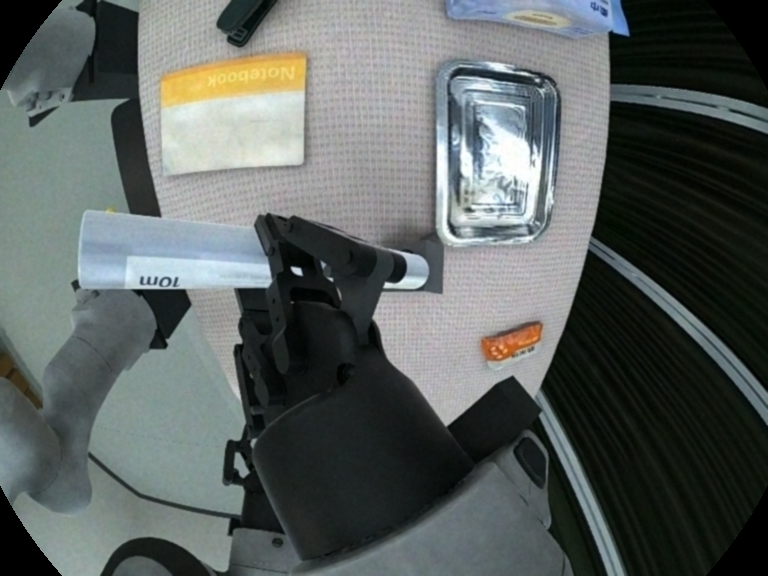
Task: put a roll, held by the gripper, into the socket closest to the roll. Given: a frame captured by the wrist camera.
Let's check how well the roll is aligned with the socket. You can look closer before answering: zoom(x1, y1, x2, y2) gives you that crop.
zoom(380, 220, 480, 320)
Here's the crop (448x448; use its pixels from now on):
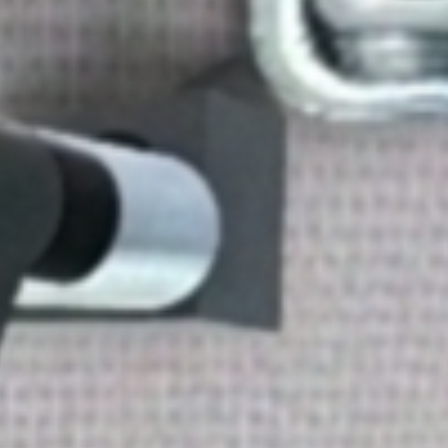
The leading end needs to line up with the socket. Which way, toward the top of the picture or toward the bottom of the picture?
Up
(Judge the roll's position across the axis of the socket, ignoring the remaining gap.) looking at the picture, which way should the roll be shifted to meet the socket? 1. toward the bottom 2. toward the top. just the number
2
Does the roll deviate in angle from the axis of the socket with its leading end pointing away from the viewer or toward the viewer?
Away
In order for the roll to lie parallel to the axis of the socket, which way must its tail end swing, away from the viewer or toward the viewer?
Away
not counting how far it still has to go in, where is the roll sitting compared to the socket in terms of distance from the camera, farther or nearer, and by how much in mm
nearer, 25 mm
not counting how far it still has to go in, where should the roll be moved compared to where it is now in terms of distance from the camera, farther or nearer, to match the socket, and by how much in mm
farther, 25 mm
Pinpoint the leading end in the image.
[154, 231]
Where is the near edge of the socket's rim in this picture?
[165, 217]
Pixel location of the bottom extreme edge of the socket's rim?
[91, 275]
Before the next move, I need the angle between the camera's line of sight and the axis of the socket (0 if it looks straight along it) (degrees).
40.5°
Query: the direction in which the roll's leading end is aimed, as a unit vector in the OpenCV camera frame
[0.59, 0.00, 0.81]
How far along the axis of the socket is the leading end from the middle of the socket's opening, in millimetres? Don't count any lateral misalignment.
9 mm
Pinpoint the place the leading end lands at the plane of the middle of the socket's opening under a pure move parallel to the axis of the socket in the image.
[176, 236]
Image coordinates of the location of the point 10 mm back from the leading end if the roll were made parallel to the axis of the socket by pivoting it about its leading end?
[129, 225]
